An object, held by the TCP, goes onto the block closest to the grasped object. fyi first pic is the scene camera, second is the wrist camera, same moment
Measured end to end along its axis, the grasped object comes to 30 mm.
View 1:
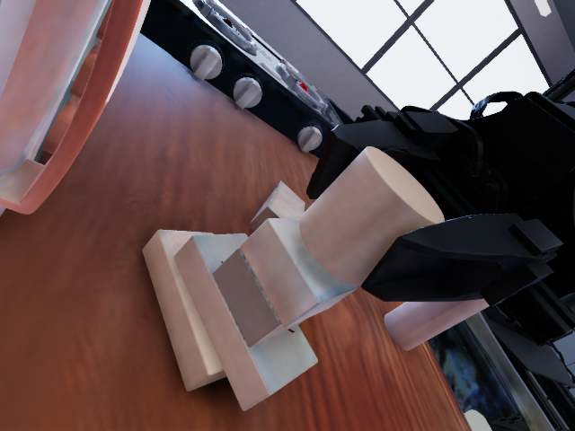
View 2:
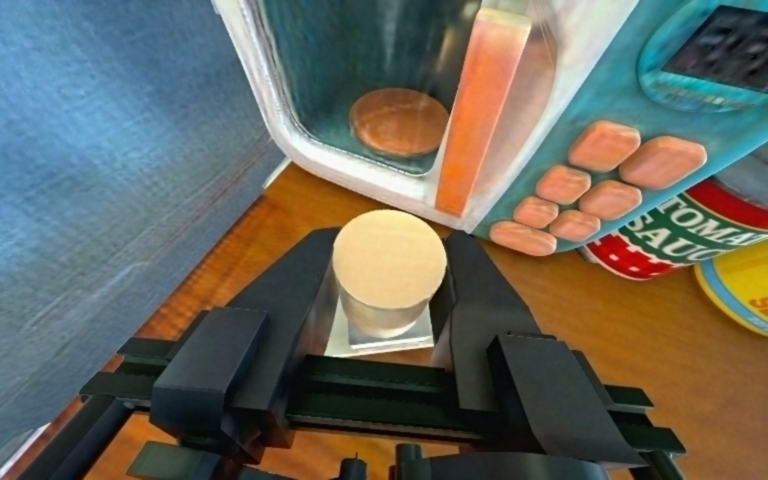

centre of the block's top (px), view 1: (316, 254)
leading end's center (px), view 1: (335, 246)
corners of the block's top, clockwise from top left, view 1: (267, 217), (313, 218), (360, 287), (320, 303)
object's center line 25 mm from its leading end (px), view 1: (392, 194)
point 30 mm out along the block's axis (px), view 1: (386, 196)
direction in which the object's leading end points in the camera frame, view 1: [-0.59, 0.64, 0.49]
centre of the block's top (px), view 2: (386, 300)
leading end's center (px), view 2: (382, 294)
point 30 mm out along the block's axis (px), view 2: (394, 272)
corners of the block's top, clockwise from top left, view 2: (345, 267), (419, 261), (433, 336), (348, 346)
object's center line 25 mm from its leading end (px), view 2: (388, 261)
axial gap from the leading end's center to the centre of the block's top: 7.3 mm
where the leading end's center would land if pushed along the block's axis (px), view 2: (381, 300)
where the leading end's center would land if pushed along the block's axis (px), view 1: (319, 259)

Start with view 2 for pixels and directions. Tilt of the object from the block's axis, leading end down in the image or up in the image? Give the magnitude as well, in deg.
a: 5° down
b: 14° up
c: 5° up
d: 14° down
a
